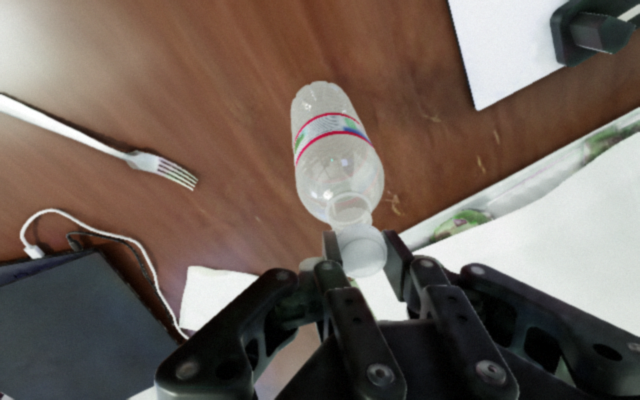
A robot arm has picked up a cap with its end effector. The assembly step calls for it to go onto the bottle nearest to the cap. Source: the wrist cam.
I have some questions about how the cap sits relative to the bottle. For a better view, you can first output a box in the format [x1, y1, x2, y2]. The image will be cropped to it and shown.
[300, 190, 400, 290]
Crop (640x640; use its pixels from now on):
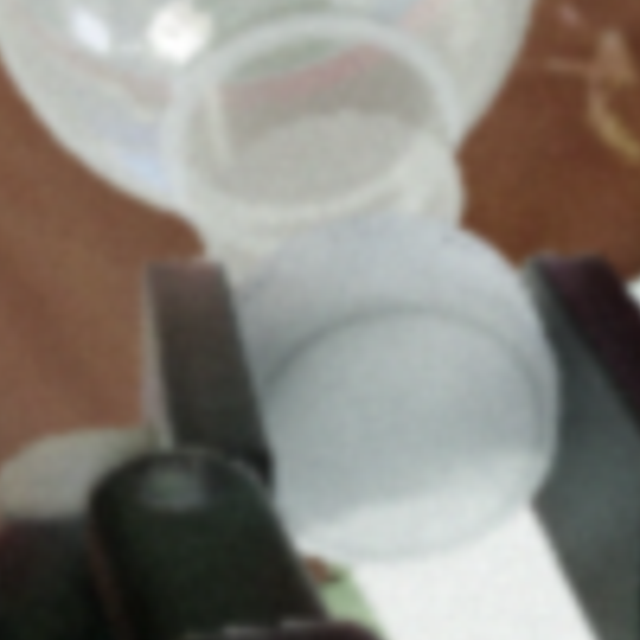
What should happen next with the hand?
Tilt the cap's rear end 14 degrees farther from the camera, pivoting on its leading end. Move the cap 2.0 mm closer to the camera. Then guide it straight on.
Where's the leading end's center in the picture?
x=373, y=359
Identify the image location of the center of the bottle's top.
x=332, y=216
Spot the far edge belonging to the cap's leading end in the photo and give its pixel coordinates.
x=410, y=492
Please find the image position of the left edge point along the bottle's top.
x=203, y=251
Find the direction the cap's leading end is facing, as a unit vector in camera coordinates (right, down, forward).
[-0.05, -0.39, 0.92]
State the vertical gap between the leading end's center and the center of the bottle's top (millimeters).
16.8
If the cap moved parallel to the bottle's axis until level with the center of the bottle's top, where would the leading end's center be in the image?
x=337, y=231
